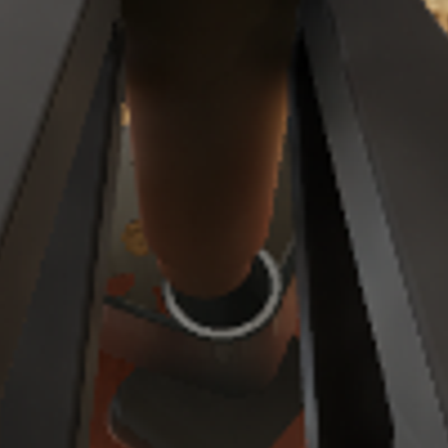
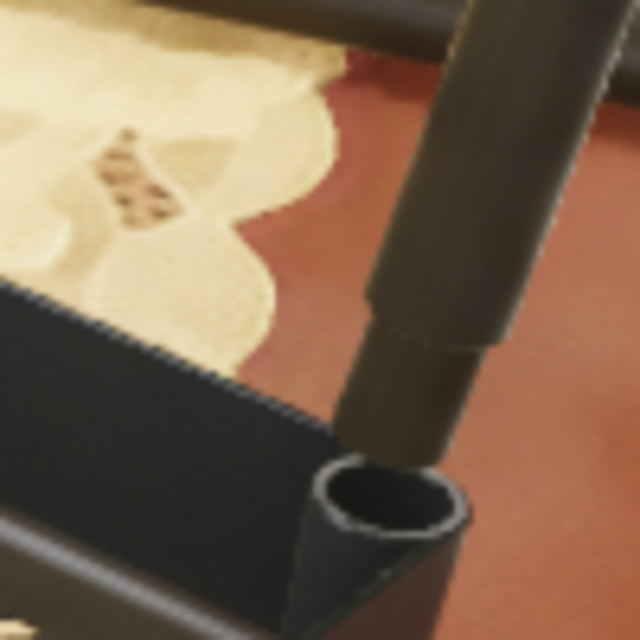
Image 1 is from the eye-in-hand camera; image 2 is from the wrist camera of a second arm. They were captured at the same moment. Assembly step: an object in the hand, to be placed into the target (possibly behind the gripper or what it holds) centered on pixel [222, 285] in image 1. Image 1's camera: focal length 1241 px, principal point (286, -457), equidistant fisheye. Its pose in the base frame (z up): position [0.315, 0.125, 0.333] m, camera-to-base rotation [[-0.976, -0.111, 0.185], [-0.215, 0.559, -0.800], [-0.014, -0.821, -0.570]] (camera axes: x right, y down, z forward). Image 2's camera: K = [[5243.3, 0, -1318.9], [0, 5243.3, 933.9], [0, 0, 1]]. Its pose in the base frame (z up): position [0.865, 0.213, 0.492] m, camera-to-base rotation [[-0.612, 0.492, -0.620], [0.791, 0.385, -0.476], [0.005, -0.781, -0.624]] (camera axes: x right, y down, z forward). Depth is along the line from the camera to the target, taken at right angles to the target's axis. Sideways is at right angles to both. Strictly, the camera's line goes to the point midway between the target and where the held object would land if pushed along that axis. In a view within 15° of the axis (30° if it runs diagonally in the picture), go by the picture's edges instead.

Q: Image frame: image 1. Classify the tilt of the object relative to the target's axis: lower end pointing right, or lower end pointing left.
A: left
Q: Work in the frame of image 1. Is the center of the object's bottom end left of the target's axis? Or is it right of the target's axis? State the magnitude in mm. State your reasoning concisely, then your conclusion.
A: Lower end at (204, 255), target at (222, 285)
Gap along the axis ≈ 8.4 mm
Pushed straight in, it lands at (208, 275)
Its miss has a component of 11.8 px left
Scale that way ≈ 6.79 px/mm
Offset = 11.8 / 6.79 = 1.7 mm
Answer: left, 1.7 mm
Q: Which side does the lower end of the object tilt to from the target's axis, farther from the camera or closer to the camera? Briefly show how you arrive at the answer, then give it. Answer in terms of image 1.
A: If it were straight, the object would be seen about 23° from end-on
It's seen about 17° from end-on
Its tail end leans 23 - 17 = 6° closer to the camera, so its lower end points farther from the camera
Answer: farther
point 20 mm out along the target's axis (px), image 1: (213, 234)
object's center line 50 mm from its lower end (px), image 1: (206, 125)
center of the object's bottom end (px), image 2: (387, 441)
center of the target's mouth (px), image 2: (389, 496)
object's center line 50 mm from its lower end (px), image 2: (532, 53)
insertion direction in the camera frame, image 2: [0.00, 0.78, 0.62]
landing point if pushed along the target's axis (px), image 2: (372, 502)
